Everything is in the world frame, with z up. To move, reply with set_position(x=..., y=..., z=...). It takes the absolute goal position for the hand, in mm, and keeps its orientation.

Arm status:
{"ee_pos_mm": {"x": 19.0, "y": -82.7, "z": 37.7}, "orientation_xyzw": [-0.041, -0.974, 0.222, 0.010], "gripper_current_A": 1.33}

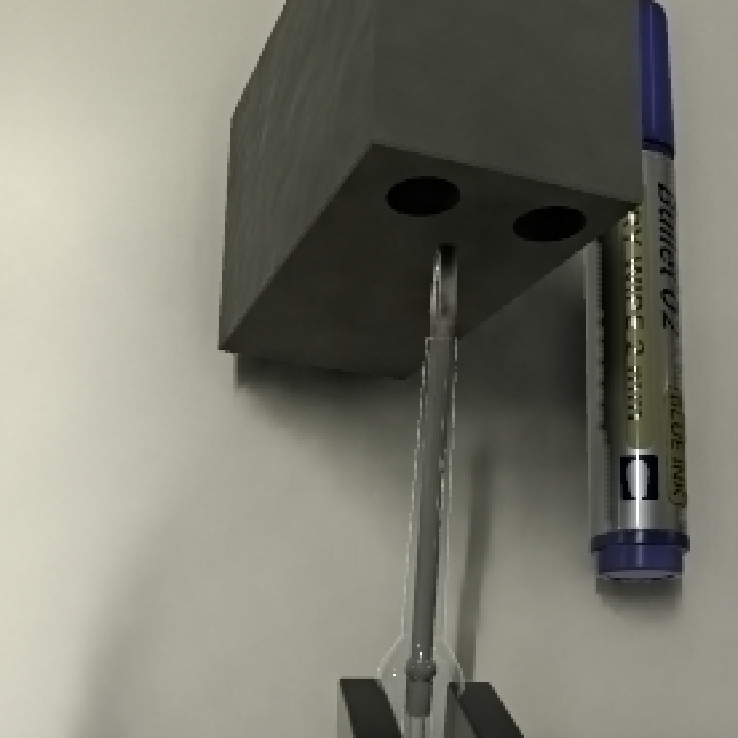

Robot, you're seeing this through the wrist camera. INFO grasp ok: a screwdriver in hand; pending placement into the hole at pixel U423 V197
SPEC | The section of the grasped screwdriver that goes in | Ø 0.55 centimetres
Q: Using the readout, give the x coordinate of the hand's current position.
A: 19.0 mm
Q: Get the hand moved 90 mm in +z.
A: set_position(x=19.0, y=-82.7, z=127.7)
